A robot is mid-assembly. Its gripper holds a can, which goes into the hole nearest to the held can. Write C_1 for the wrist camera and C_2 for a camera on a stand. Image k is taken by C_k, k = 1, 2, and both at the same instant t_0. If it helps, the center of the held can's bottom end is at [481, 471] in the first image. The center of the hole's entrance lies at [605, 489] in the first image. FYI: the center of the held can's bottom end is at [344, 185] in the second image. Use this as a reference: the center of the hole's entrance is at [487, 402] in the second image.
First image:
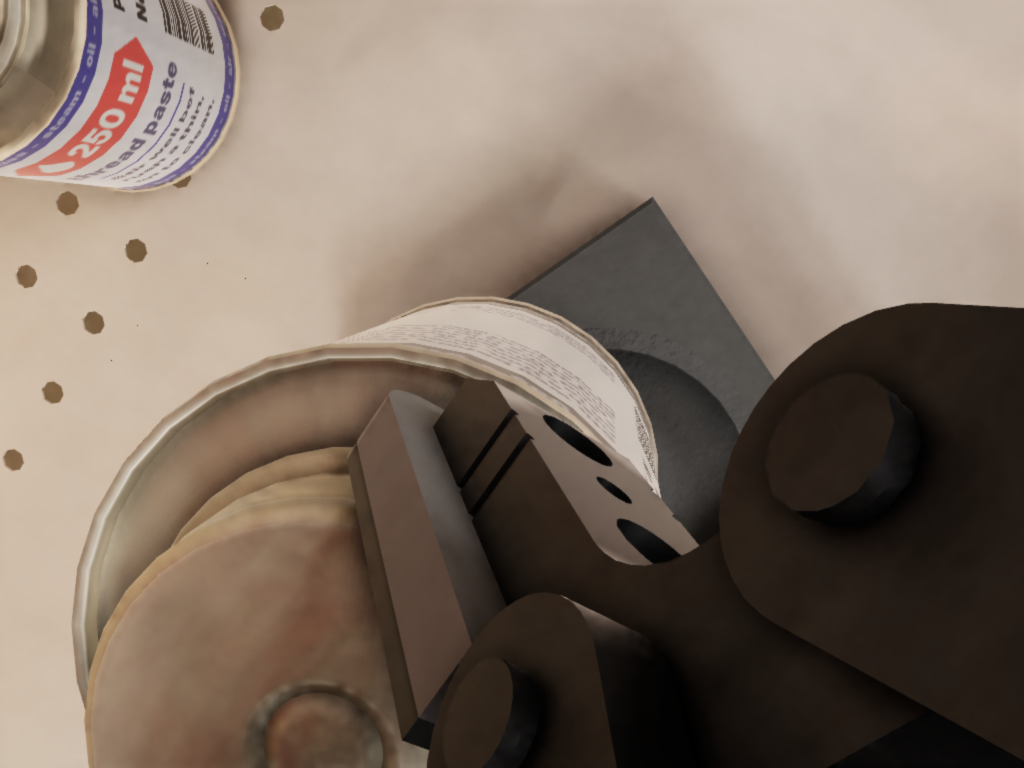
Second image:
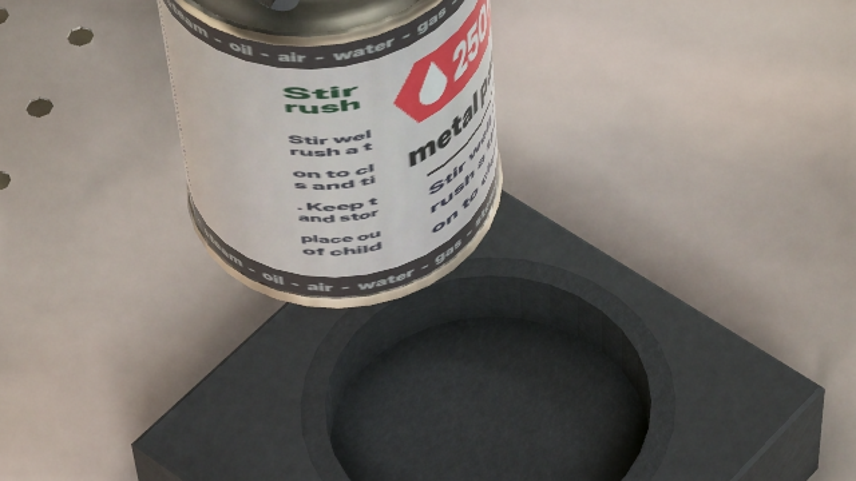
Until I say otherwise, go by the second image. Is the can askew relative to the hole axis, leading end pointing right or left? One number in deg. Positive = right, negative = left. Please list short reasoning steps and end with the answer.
Leading end at [344, 185]
50 mm back along its center line: [326, 19]
If it were straight, that would be at [328, 19]
The difference has a component of 1.9 px left
At about 5.11 px/mm, that's 1.9 / 5.11 = 0.4 mm
Its rear end leans asin(0.4 / 50) = 0° that way
So: 0
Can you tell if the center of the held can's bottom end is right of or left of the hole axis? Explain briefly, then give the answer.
Leading end at [344, 185], hole at [487, 402]
Gap along the axis ≈ 59.9 mm
Pushed straight in, it lands at [361, 359]
Its miss has a component of 122.4 px left
Scale that way ≈ 4.53 px/mm
Offset = 122.4 / 4.53 = 27.0 mm
So: left
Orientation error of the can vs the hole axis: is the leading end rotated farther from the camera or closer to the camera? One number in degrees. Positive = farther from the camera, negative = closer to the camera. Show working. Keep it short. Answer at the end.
If it were straight, the can would be seen about 41° from end-on
It's seen about 41° from end-on
Its rear end leans 41 - 41 = 0°
So: 0
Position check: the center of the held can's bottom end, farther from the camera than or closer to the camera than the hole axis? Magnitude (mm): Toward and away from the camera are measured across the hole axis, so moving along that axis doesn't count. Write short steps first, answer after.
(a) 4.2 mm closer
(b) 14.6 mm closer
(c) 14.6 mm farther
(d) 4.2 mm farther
The second image: leading end at [344, 185], hole at [487, 402]
The first image: leading end at [481, 471], hole at [605, 489]
Let g be the gap along the axis, d the offset away from the second image's camera, and s the offset to the right in the second image
s ≈ -27.1 mm
In the second image it looks 46.6 mm out along the axis: 0.6 g + 0.8 d + 0.03 s = 46.6
In the first image it looks -3.3 mm out along the axis: 0.27 g - 0.94 d + 0.21 s = -3.3
Solving: g = 59.6 mm, d = 14.6 mm
So: c
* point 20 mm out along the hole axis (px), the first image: [606, 513]
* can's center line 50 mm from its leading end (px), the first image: [429, 562]
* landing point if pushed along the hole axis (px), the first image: [512, 412]
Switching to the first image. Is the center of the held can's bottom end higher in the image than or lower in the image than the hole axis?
higher
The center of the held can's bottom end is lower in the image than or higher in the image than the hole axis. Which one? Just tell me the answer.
higher
